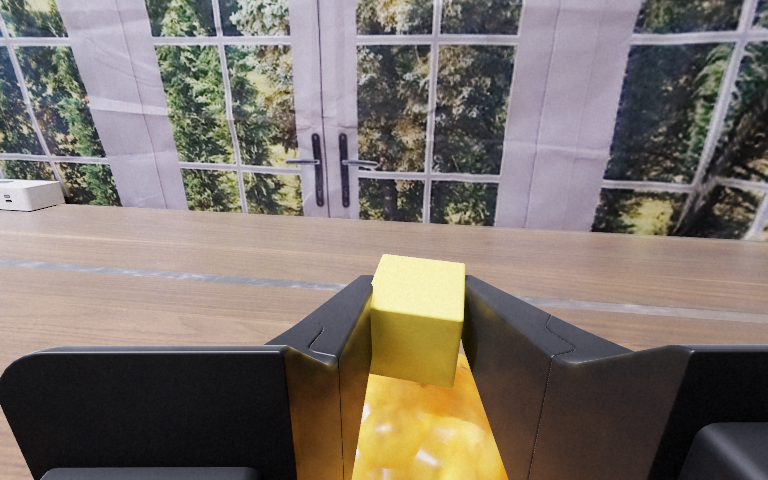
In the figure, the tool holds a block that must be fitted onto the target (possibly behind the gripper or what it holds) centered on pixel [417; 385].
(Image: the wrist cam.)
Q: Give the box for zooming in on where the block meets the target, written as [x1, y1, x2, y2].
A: [310, 230, 520, 440]
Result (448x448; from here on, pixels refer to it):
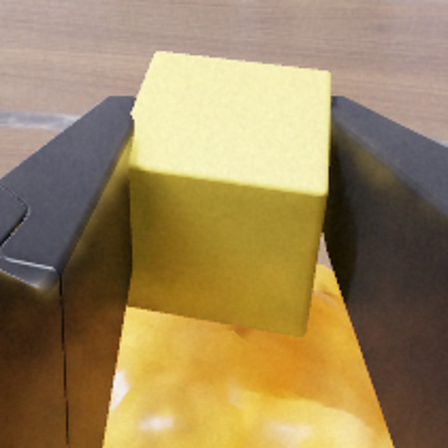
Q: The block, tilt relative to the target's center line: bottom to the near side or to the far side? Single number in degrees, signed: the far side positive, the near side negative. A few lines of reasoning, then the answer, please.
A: If it were straight, the block would be seen about 54° from end-on
It's seen about 44° from end-on
Its top leans 54 - 44 = 10° to the near side, so its bottom points to the far side
Answer: 10
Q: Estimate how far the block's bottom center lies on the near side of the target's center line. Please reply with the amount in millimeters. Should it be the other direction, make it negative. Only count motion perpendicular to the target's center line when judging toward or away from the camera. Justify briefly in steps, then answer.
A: Bottom at [221, 252], target at [229, 332]
Gap along the axis ≈ 11.3 mm
Pushed straight on, it lands at [218, 317]
Its miss has a component of 14.1 px to the far side
Scale that way ≈ 4.82 px/mm
Offset = 14.1 / 4.82 = 2.9 mm
Answer: -2.9
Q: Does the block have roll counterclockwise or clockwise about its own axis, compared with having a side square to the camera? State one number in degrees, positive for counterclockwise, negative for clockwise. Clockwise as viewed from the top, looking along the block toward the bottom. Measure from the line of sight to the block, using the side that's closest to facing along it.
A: -5
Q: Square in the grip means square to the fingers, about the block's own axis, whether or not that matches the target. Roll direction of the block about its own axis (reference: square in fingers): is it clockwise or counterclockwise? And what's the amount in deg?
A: 12 degrees clockwise
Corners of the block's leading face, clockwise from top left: [154, 181], [313, 205], [305, 340], [114, 307]
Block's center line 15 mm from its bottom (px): [226, 170]
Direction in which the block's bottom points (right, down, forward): [-0.01, 0.86, 0.50]
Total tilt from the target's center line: 11 degrees
